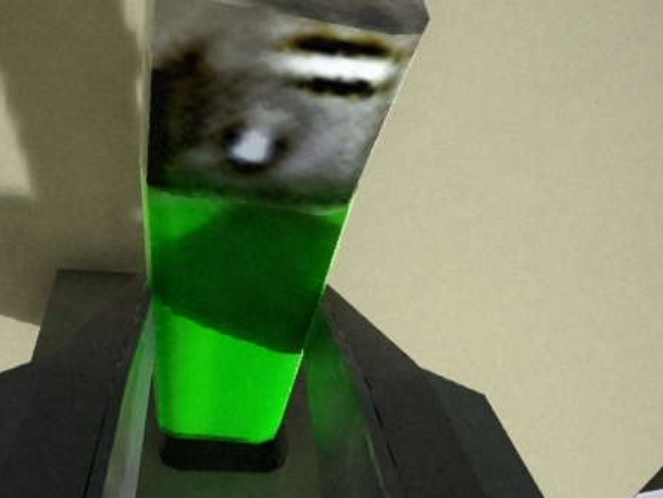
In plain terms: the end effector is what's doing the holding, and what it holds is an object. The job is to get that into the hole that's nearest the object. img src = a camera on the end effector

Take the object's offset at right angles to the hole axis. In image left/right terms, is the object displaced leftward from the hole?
Yes

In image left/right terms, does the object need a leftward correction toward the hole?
No

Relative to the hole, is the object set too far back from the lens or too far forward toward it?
Too far back from the lens, 1 mm.

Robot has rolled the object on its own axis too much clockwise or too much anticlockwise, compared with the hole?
clockwise

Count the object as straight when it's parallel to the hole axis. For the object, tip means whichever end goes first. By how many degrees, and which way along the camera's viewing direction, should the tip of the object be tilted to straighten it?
10° toward the camera

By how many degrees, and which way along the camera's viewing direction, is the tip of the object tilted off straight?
10° away from the camera

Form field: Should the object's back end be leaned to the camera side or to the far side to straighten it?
The back end should be leaned 10° to the far side.

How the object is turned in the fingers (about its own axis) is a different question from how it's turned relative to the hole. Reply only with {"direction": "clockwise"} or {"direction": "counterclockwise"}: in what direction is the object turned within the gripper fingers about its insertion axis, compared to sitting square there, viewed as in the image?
{"direction": "clockwise"}
